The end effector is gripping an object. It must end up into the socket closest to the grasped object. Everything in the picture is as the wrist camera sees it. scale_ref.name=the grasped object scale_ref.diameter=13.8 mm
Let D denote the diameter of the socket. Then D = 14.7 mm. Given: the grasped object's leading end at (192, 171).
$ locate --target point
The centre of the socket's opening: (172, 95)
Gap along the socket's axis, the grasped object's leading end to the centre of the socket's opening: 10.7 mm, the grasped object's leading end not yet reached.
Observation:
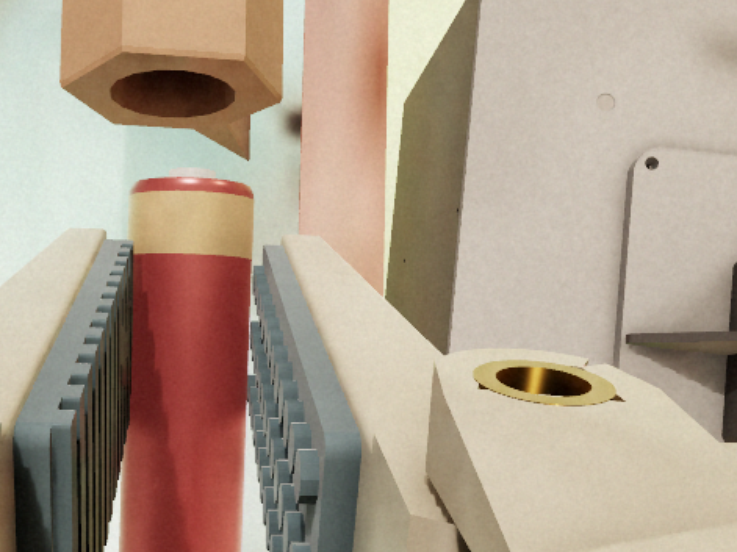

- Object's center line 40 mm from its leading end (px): (181, 527)
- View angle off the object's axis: 81 degrees
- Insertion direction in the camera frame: [0.02, -1.00, 0.09]
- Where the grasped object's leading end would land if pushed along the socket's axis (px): (194, 77)
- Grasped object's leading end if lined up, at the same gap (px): (170, 184)
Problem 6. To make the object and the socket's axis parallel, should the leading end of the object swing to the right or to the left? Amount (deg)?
Left, 1 degree
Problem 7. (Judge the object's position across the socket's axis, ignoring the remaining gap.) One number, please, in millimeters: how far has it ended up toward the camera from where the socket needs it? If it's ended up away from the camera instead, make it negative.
+5.4 mm
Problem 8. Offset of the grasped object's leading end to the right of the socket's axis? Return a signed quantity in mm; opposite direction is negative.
2.4
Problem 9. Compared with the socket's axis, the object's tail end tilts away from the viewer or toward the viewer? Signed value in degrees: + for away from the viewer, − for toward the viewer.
8
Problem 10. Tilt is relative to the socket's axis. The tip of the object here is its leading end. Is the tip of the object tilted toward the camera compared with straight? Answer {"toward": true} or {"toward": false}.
{"toward": true}
